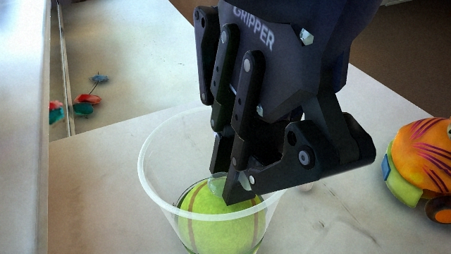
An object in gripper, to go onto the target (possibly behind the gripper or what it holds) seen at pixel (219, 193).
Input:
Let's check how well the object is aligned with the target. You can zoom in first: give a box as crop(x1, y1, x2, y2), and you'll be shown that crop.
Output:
crop(200, 150, 300, 250)
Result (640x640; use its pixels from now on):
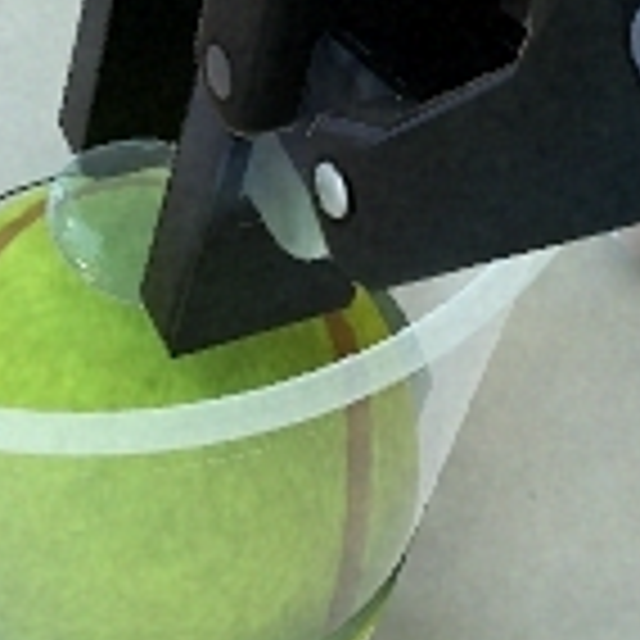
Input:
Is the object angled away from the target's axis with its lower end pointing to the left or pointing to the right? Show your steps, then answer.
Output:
Lower end at (139, 238)
10 mm back along its center line: (163, 175)
If it were straight, that would be at (134, 174)
The difference has a component of 28.2 px to the right
At about 9.87 px/mm, that's 28.2 / 9.87 = 2.9 mm
Its top leans asin(2.9 / 10) = 17° that way, so its lower end points to the left
=> left
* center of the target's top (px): (126, 274)
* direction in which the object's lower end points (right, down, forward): [-0.25, 0.75, 0.61]
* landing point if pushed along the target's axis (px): (141, 277)
